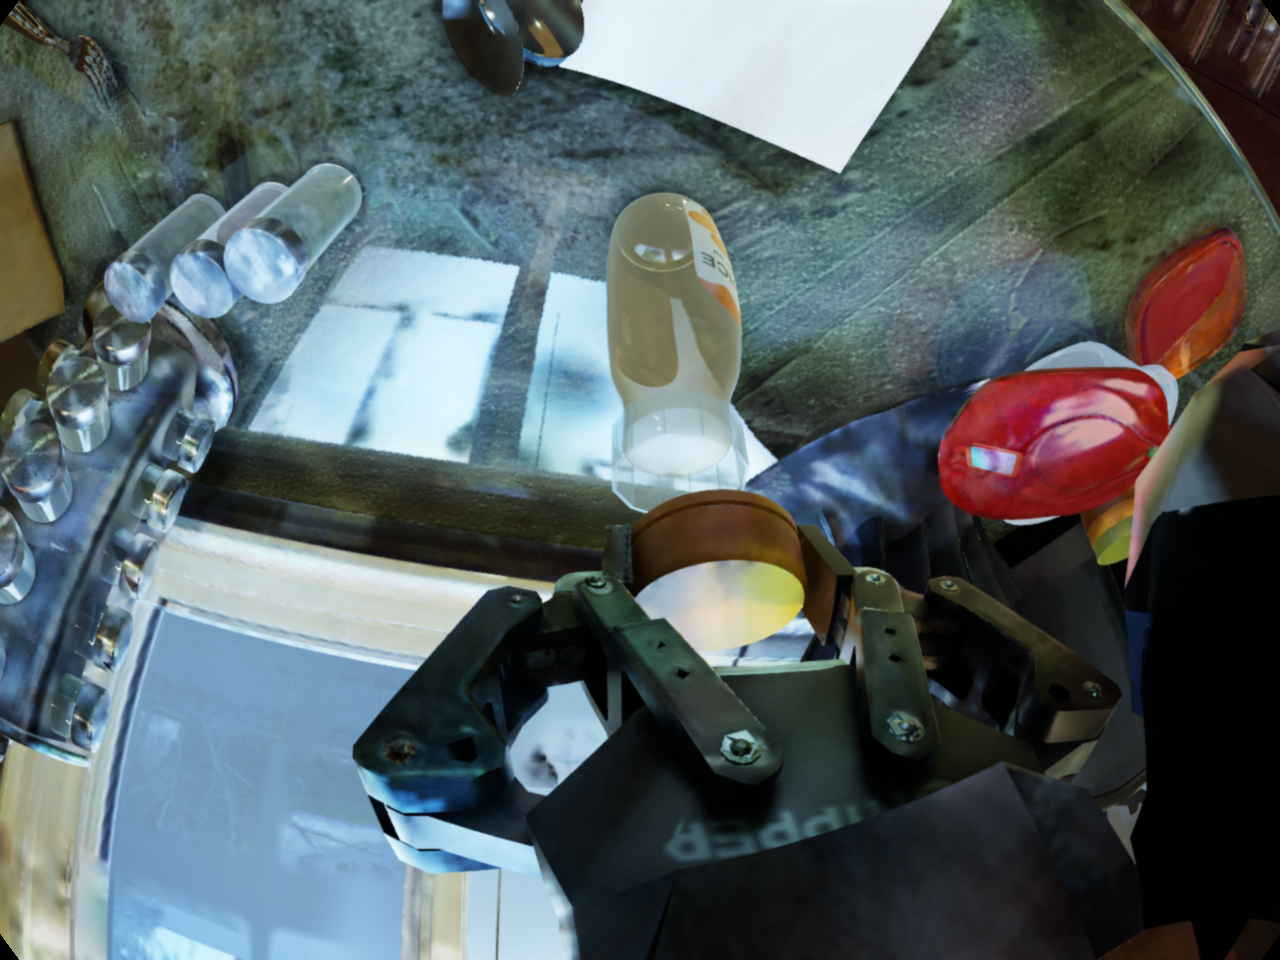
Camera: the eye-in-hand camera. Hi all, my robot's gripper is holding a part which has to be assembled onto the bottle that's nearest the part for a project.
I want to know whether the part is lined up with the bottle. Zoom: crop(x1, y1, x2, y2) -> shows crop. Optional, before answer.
crop(530, 390, 840, 700)
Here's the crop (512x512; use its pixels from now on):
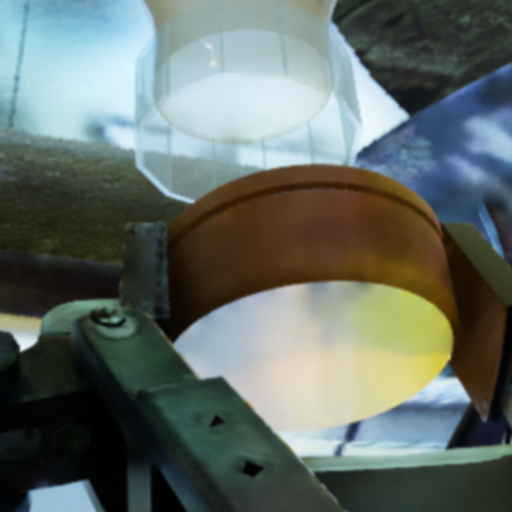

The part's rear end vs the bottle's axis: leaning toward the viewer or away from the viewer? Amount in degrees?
Toward, 8.9°

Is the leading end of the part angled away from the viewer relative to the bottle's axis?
Yes

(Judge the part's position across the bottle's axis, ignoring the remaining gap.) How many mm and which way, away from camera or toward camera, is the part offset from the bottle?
0.9 mm toward the camera.

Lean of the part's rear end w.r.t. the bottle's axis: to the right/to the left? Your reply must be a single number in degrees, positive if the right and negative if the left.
1.5

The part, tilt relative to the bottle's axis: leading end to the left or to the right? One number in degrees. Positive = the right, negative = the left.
-1.5

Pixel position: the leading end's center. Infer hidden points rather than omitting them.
(299,259)

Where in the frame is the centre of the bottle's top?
(247,148)

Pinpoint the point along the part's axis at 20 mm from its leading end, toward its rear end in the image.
(310,348)

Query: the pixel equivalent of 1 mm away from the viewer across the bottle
2.9

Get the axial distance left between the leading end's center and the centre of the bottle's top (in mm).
27.9 mm

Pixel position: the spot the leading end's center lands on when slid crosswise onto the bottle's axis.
(255,265)

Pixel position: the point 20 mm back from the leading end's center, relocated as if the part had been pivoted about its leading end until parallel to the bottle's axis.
(308,356)

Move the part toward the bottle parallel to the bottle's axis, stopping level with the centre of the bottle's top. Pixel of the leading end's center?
(288,142)

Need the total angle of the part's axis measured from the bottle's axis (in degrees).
9.1°
